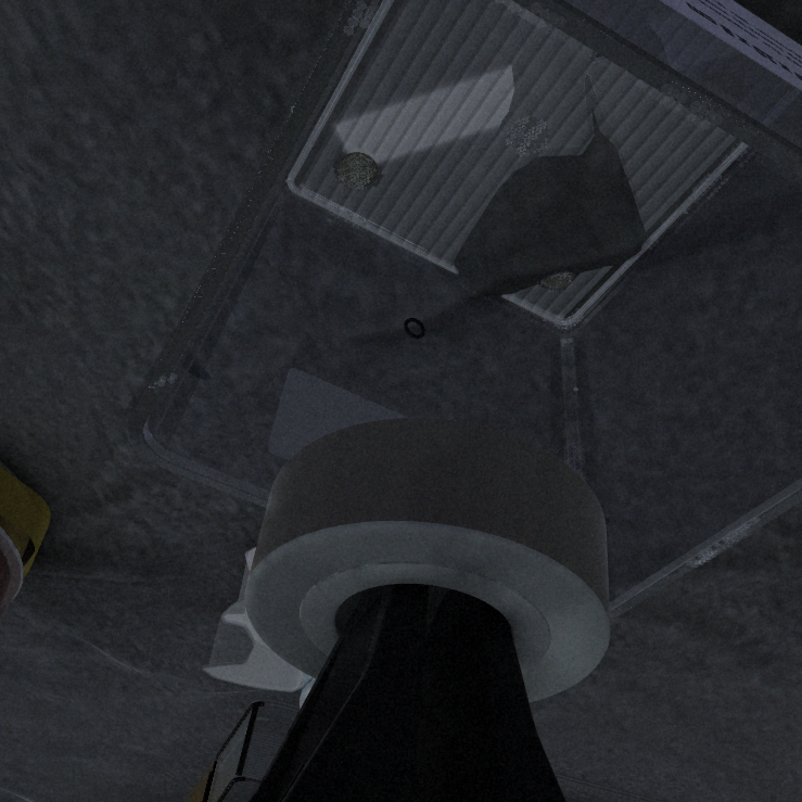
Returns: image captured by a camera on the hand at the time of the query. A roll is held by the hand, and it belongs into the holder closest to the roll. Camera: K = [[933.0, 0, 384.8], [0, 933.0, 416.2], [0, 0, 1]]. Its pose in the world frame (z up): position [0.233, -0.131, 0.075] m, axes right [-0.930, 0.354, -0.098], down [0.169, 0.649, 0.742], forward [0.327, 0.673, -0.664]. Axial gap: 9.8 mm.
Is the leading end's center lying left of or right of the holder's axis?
Left
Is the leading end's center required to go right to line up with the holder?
Yes
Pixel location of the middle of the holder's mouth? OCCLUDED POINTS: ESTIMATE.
[529, 397]
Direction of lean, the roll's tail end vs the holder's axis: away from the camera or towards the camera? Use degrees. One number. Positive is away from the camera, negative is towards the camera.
0
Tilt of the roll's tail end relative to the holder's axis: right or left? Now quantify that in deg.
Left, 1 degree
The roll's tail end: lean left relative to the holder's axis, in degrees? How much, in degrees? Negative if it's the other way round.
1
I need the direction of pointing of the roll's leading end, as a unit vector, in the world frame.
[-0.02, 0.00, -1.00]
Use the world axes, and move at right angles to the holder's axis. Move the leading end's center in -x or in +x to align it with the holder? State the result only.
-x
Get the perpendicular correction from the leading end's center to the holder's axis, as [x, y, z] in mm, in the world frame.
[-19.5, -15.6, 0.0]
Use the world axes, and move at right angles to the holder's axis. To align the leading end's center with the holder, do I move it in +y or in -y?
-y
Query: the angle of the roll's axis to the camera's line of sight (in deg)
55 degrees
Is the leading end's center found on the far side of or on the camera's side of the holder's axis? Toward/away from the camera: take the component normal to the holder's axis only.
Far side
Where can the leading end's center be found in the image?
[434, 528]
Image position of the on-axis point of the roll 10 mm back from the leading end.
[428, 581]
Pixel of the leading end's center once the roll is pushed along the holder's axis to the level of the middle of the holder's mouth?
[438, 480]
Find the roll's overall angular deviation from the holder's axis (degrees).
1 degree
